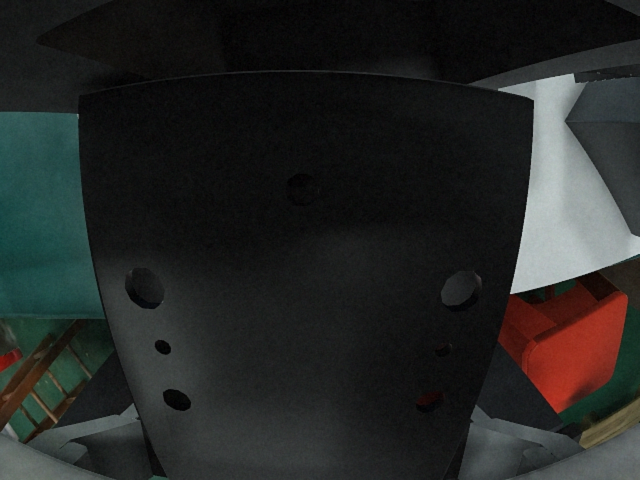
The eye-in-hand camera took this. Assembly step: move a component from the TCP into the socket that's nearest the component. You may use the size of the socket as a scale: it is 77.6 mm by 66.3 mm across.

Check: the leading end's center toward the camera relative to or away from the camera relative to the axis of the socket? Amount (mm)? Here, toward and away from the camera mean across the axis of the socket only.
13.8 mm away
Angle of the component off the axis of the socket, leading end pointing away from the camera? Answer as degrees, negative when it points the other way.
1
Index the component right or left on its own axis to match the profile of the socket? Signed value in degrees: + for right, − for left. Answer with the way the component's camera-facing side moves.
0
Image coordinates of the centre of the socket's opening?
[357, 65]
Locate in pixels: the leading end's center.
[306, 105]
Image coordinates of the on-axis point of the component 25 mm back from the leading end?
[305, 214]
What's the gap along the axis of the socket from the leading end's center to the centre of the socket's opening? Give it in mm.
5.1 mm
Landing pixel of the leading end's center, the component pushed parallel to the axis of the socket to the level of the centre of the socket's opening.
[304, 83]
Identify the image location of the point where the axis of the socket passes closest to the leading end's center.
[360, 91]
